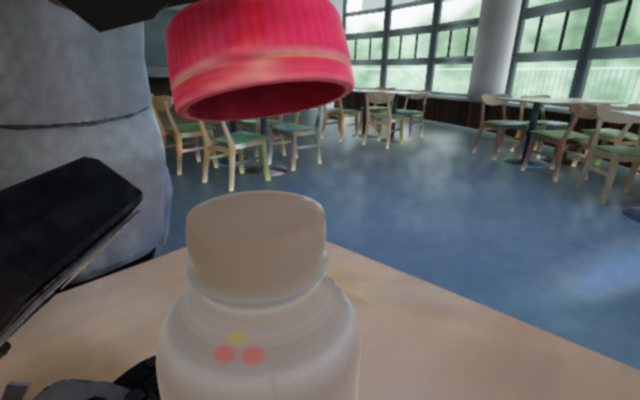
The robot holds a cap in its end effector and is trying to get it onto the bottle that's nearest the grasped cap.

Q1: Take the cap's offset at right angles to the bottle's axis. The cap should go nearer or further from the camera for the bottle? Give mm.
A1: Further, 5.2 mm.
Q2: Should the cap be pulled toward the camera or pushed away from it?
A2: pushed
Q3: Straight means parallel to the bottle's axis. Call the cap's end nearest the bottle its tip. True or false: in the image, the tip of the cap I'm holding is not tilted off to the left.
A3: True
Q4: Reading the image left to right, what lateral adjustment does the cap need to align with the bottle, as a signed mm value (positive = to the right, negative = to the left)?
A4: -3.8 mm
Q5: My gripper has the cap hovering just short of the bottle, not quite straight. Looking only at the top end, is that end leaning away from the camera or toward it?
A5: Away from the camera.
